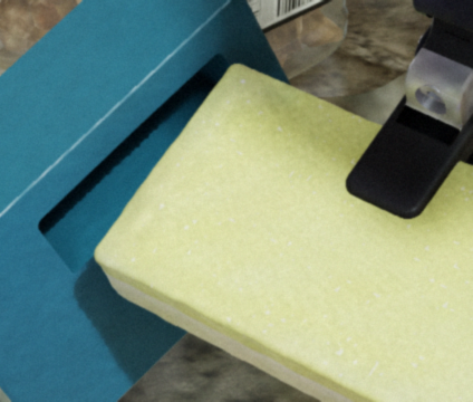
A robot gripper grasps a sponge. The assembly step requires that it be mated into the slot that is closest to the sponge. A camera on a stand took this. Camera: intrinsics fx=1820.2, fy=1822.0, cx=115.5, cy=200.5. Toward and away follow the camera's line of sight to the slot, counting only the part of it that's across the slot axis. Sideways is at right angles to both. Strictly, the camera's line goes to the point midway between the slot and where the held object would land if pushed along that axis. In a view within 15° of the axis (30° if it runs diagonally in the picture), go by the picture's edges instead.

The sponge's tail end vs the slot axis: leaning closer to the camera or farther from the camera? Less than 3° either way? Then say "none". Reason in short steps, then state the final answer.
If it were straight, the sponge would be seen about 46° from end-on
It's seen about 60° from end-on
Its tail end leans 60 - 46 = 14° farther from the camera, so its leading end points closer to the camera
Final answer: Farther
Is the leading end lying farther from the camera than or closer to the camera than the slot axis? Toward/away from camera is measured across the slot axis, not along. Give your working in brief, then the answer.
Leading end at [171, 174], slot at [146, 162]
Gap along the axis ≈ 11.5 mm
Pushed straight in, it lands at [146, 156]
Its miss has a component of 2.9 px closer to the camera
Scale that way ≈ 2.61 px/mm
Offset = 2.9 / 2.61 = 1.1 mm
Final answer: Closer
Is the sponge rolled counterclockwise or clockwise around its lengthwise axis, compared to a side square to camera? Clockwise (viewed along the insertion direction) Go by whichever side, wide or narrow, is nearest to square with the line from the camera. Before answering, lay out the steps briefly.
Across its leading end, its midline runs from [99, 271] to [241, 81]
Square to the camera, that would run from [119, 287] to [225, 60]
So it's rolled about 22° clockwise
Final answer: Clockwise
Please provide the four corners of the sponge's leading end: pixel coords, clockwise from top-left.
[231, 57], [250, 103], [112, 291], [87, 250]
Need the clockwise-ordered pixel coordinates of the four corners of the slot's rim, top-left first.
[35, 223], [220, 49], [251, 105], [73, 275]
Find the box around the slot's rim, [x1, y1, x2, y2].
[35, 49, 251, 275]
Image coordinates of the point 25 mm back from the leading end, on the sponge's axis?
[247, 209]
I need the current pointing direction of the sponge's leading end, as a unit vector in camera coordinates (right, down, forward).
[-0.77, -0.37, 0.52]
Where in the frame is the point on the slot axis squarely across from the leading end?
[171, 180]
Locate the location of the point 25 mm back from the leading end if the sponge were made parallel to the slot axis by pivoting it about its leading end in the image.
[229, 214]
